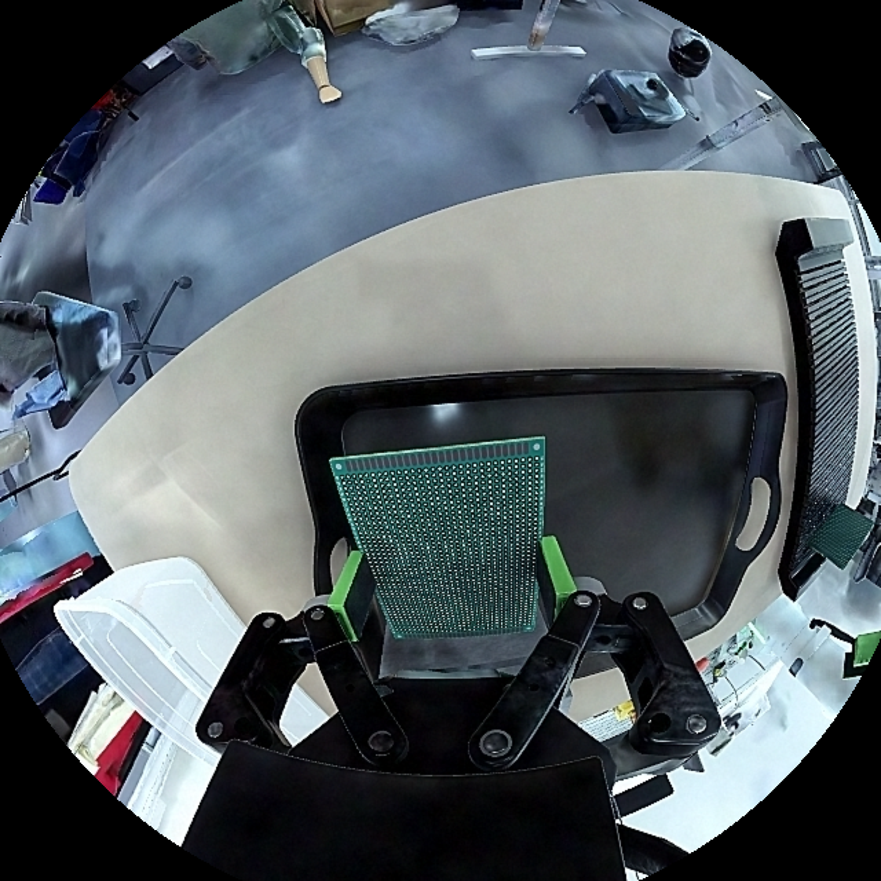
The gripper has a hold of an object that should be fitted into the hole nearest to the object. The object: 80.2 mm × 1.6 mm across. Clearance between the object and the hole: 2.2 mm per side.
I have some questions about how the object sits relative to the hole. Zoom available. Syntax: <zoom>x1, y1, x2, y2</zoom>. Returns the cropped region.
<zoom>250, 360, 590, 700</zoom>
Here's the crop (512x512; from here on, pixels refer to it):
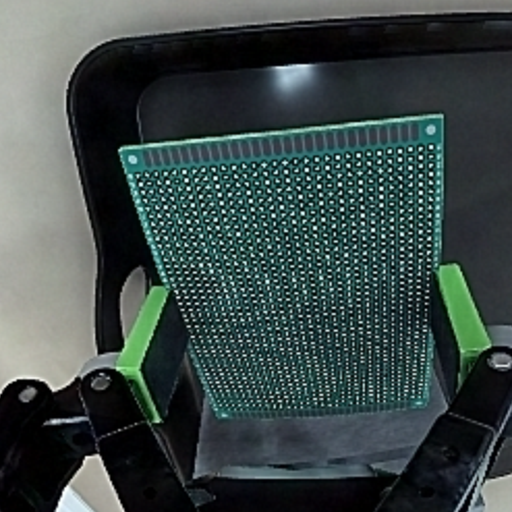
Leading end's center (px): (321, 415)
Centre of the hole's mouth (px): (328, 464)
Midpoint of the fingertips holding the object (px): (305, 288)
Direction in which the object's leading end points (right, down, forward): [0.13, 0.91, 0.40]
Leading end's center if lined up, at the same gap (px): (320, 414)
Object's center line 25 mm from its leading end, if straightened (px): (314, 371)
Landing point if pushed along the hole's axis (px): (328, 465)
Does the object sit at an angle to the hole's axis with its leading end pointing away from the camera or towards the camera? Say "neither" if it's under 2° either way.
Away
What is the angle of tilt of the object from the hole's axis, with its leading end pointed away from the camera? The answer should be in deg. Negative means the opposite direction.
+8
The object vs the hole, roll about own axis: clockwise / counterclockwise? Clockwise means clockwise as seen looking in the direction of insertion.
Clockwise
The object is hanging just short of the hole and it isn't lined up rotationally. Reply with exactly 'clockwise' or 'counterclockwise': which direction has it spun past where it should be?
clockwise
